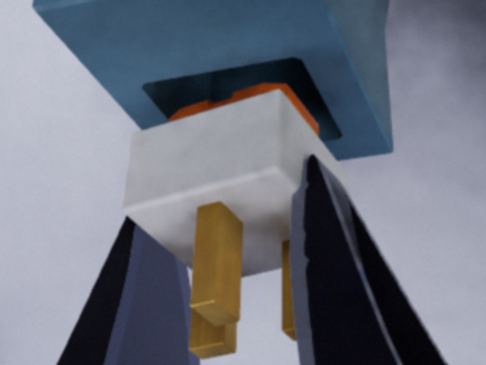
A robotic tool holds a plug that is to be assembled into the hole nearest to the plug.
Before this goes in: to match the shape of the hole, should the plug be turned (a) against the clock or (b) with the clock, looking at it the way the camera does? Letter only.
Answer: b

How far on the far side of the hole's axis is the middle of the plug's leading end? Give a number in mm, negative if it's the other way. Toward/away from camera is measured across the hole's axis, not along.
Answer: -3.4

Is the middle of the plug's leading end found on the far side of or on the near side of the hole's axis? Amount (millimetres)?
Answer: Near side, 3.4 mm

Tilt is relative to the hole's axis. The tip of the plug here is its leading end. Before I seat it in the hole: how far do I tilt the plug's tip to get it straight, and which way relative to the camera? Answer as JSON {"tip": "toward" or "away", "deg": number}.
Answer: {"tip": "toward", "deg": 6}

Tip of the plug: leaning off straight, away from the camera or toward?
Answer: Away
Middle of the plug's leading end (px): x=244, y=120
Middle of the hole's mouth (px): x=246, y=112
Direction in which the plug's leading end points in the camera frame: [0.01, -0.76, 0.65]
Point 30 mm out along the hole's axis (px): x=241, y=286
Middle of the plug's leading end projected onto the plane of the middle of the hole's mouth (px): x=244, y=101
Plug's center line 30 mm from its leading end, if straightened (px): x=238, y=301
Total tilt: 6 degrees
